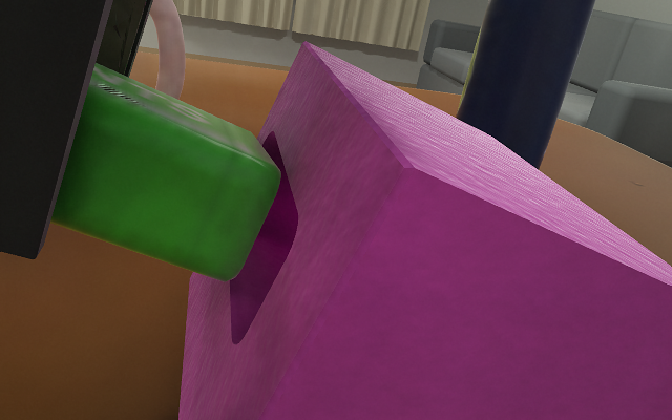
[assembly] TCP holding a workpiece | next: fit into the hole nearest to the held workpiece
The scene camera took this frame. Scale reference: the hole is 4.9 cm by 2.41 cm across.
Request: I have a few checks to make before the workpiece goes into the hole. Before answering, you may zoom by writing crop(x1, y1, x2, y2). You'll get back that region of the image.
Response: crop(10, 0, 420, 410)
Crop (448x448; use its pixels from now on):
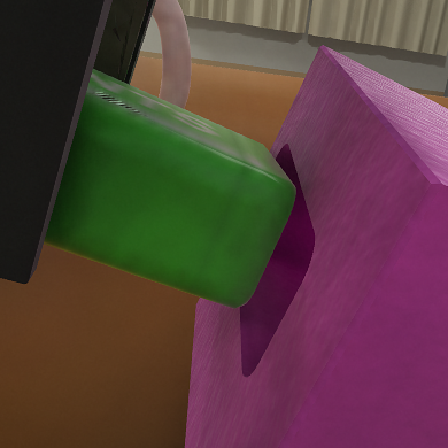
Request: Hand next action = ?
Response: Turn the workpiece 9.6° clockwise, as seen from its rear end. Move the workpiece 3.4 mm toward the bottom of the picture and 12.6 mm nearer to the camera. Then guide it straight in.
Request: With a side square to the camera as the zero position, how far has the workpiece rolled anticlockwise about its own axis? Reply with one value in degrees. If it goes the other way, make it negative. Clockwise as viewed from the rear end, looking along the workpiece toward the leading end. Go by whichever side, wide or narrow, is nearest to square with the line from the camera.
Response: -11.7
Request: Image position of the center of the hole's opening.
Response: (268, 242)
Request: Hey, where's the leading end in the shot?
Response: (257, 217)
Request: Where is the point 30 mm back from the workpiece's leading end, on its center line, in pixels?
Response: (94, 152)
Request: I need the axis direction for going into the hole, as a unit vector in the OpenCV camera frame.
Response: [0.87, 0.35, 0.35]
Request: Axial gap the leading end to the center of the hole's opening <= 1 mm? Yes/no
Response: yes
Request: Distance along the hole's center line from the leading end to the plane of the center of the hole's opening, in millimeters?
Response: 0.7 mm
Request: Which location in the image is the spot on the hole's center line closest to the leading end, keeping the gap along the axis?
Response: (264, 240)
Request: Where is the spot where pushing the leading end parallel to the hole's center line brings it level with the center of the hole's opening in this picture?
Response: (260, 218)
